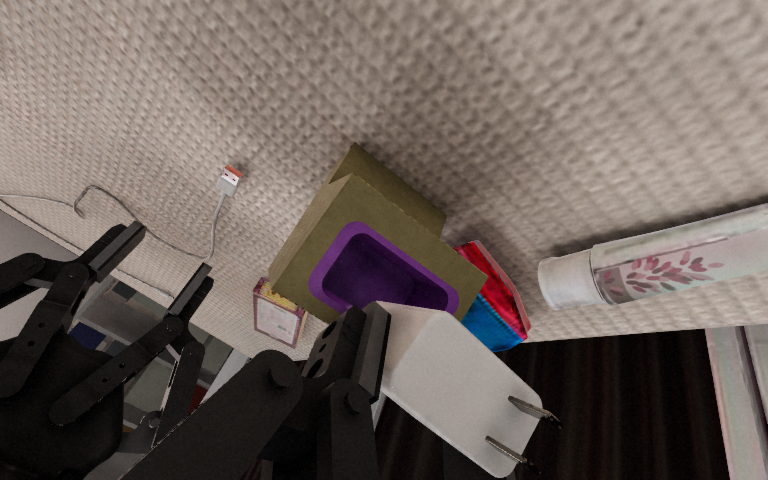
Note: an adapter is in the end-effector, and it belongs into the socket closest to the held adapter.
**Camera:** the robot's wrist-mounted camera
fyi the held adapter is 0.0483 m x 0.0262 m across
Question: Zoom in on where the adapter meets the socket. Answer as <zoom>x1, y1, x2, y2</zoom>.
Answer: <zoom>180, 120, 540, 480</zoom>
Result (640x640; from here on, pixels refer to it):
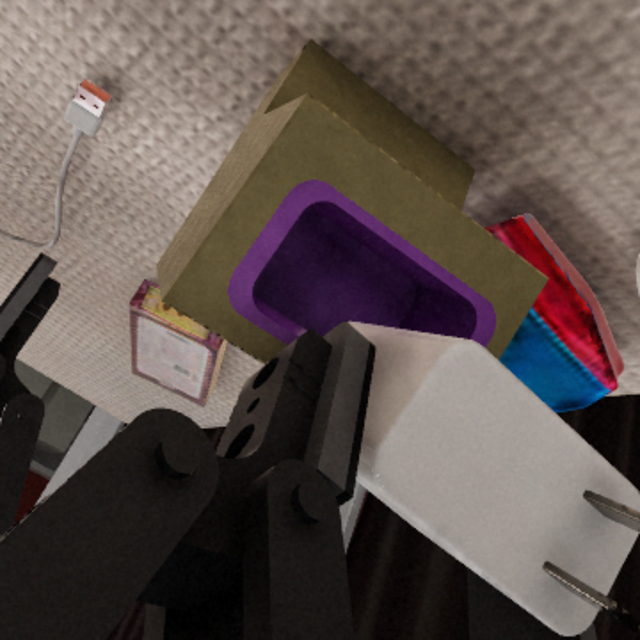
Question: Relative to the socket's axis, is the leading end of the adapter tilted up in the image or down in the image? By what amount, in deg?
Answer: 8 deg down
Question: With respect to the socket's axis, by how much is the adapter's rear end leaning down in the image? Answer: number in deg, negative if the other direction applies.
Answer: -8
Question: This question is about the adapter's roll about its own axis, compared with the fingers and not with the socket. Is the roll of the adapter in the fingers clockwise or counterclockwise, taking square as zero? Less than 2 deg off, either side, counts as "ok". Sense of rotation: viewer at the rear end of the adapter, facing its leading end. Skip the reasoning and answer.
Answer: ok
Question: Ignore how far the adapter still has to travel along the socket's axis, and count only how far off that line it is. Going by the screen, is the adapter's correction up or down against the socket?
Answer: The correction is up on the screen.
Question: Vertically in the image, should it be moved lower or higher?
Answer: Higher
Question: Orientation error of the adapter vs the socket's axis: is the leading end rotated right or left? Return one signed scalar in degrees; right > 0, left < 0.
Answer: -5
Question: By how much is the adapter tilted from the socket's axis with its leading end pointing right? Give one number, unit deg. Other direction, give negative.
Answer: -5
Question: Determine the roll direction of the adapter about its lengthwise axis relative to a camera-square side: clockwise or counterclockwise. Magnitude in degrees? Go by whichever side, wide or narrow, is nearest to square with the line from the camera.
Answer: 13 deg clockwise
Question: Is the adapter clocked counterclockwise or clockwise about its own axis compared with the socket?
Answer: clockwise
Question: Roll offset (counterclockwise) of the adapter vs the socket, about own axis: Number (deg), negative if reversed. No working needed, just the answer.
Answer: -7
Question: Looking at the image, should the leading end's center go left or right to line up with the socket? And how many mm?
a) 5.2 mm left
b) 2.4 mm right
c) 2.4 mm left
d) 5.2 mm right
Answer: c
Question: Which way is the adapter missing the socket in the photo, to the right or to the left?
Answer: It's missing it to the right.
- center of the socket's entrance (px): (370, 307)
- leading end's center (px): (389, 427)
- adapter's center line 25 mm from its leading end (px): (444, 453)
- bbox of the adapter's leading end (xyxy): [269, 310, 493, 541]
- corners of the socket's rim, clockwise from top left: (316, 190), (485, 312), (421, 415), (241, 300)
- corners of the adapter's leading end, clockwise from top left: (345, 310), (493, 441), (431, 541), (269, 411)
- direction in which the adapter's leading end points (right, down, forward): [-0.38, 0.09, 0.92]
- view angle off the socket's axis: 21 deg
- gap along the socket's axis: 5.5 mm
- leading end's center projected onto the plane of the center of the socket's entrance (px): (380, 418)
